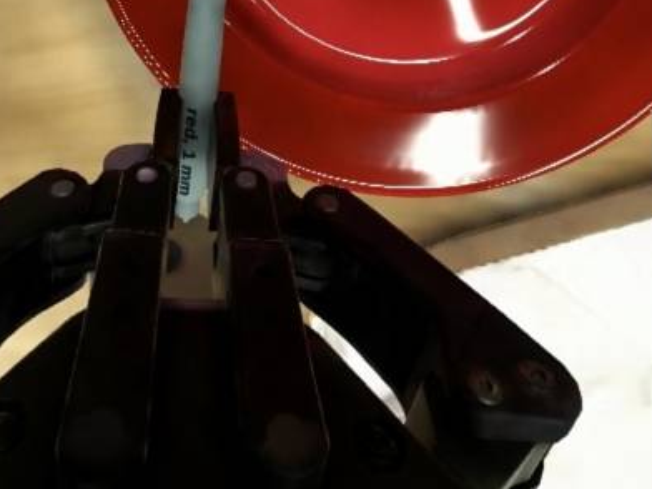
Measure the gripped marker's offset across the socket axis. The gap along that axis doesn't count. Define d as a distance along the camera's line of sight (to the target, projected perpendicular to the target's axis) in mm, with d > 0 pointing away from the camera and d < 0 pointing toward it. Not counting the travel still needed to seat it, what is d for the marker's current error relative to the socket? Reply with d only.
4
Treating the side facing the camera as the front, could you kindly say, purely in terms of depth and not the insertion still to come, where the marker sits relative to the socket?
Behind it
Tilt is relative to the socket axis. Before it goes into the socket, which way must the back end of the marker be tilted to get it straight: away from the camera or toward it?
The back end must be tilted 4° away from the camera.
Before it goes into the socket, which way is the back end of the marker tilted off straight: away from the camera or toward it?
The back end is tilted 4° toward the camera.
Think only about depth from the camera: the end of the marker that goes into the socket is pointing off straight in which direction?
Away from the camera
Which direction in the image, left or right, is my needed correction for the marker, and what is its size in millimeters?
Left, 8 mm
